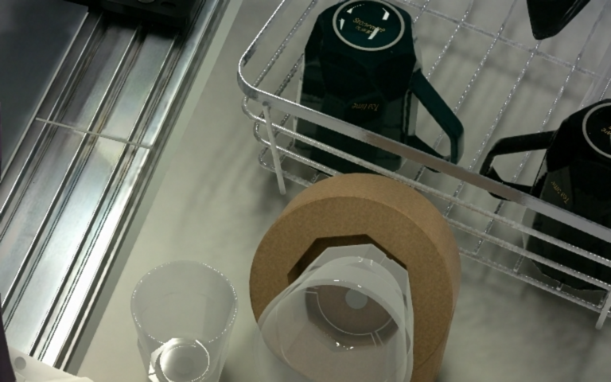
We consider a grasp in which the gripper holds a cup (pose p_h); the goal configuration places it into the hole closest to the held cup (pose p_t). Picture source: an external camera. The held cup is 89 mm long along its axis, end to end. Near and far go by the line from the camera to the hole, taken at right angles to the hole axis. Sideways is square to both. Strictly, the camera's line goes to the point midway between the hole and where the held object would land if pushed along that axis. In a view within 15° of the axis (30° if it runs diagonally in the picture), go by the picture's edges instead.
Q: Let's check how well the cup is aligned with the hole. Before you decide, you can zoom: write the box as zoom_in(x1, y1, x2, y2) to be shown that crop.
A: zoom_in(250, 122, 510, 382)
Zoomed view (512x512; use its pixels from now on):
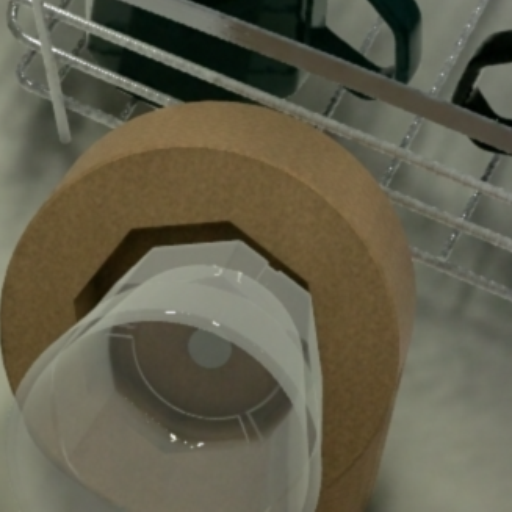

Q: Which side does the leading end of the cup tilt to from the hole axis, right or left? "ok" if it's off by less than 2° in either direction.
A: ok

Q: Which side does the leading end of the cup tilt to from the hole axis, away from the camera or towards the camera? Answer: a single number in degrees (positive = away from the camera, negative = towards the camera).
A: -1

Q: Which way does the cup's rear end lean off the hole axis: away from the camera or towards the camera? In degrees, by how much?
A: Away, 1°
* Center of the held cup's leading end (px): [211, 343]
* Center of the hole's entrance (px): [196, 338]
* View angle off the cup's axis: 23°
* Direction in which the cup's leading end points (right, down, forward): [0.18, -0.29, 0.94]
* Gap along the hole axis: 2 mm
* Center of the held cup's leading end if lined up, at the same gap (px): [194, 341]
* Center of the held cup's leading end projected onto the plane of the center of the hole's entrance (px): [213, 340]
